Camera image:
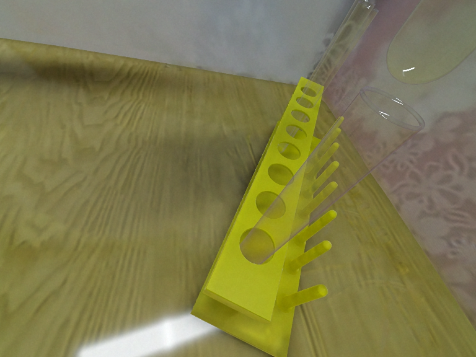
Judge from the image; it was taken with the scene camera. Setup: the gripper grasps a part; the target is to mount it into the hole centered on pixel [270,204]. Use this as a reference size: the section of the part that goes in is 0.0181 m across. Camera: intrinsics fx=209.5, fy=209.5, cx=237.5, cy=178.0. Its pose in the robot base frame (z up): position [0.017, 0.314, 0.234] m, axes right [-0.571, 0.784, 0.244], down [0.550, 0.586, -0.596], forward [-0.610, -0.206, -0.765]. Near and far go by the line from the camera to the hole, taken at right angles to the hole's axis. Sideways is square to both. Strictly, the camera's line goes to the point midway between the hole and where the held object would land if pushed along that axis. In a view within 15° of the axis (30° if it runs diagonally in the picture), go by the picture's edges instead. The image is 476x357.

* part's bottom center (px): (398, 80)
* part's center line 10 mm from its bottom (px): (429, 45)
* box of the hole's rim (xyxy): [256, 191, 285, 218]
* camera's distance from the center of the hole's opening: 14.8 cm
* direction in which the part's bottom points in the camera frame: [-0.25, 0.60, 0.76]
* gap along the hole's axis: 96.5 mm
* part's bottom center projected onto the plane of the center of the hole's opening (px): (277, 218)

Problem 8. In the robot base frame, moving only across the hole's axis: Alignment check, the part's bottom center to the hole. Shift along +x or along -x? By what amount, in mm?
-x, 6.3 mm

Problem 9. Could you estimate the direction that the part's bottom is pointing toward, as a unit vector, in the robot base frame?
[0.00, 0.00, -1.00]

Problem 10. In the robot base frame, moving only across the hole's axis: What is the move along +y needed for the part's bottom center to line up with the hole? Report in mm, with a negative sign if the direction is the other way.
-9.4

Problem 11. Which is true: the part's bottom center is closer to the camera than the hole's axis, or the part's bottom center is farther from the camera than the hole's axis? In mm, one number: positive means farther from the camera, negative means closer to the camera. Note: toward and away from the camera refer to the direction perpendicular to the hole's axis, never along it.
-5.9

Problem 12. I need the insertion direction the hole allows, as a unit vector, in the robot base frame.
[0.00, 0.00, -1.00]
